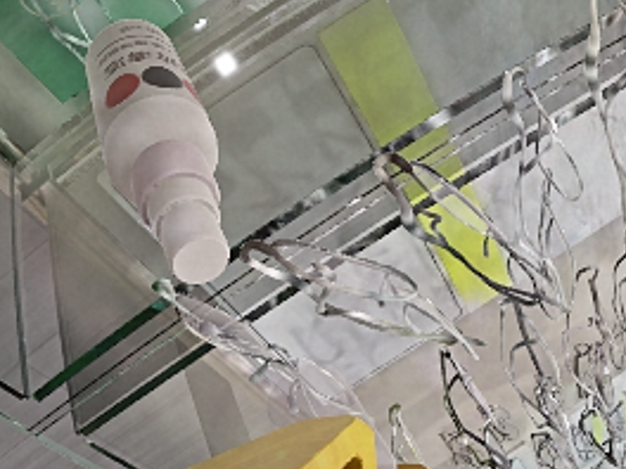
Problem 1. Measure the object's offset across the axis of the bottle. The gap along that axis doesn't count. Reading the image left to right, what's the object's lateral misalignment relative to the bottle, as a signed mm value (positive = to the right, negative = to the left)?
+8.9 mm
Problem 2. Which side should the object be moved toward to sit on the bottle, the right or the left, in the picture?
left
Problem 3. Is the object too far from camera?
Yes
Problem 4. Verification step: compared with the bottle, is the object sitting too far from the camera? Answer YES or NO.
YES
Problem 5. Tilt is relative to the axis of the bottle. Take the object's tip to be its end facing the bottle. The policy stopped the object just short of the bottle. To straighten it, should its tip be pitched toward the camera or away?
Its tip should be pitched toward the camera.
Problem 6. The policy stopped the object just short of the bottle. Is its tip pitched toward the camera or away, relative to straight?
Its tip is pitched away from the camera.
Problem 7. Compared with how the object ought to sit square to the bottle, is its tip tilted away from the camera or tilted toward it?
Away from the camera
